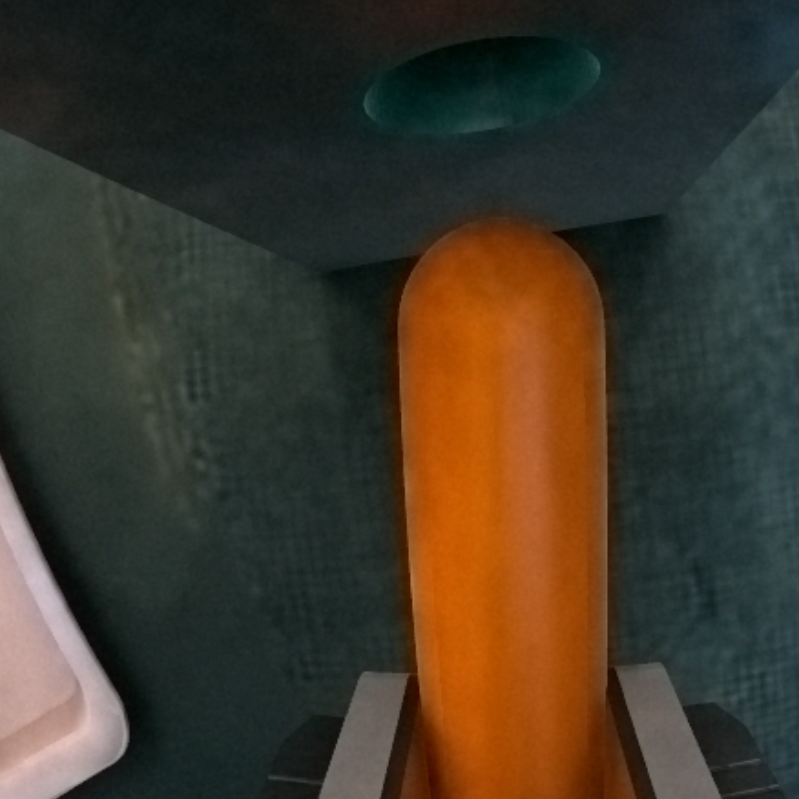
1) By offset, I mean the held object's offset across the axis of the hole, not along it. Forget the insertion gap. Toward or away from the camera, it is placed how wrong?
Too far away from the camera

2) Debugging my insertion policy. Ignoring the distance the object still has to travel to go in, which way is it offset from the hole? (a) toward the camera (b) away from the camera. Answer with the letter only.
b

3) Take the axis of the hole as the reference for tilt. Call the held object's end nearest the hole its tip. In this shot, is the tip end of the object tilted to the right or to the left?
It's tilted to the right.

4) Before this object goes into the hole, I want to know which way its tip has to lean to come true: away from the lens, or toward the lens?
Away from the lens
